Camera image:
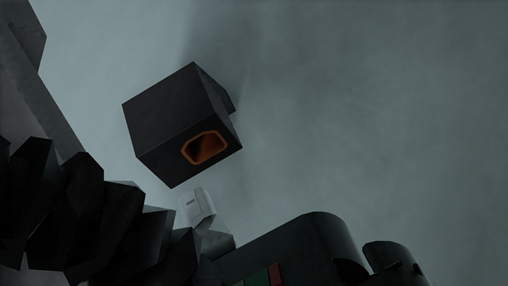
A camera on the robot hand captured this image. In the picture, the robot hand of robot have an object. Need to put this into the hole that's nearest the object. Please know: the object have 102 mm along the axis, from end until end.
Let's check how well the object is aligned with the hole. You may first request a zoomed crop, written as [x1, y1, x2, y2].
[140, 100, 280, 240]
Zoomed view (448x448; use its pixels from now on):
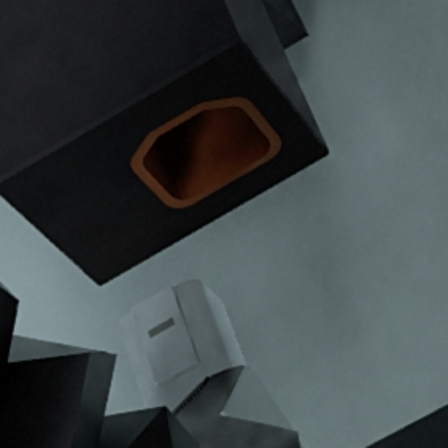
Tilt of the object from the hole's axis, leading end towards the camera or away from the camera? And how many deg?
3° towards
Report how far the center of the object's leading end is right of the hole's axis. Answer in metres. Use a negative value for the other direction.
-0.0090
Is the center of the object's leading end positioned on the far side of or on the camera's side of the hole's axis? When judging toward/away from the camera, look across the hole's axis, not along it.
far side
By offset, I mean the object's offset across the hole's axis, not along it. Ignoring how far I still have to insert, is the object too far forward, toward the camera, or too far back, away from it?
It's too far back.
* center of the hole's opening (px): x=207, y=153
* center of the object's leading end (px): x=171, y=313
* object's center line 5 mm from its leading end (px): x=184, y=351
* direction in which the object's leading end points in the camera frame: [-0.34, -0.73, 0.60]
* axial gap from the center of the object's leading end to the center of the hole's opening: 0.0075 m
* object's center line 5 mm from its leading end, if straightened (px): x=183, y=350
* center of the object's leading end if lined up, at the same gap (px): x=227, y=206
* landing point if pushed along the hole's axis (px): x=152, y=260
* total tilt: 3°
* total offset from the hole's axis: 0.0160 m
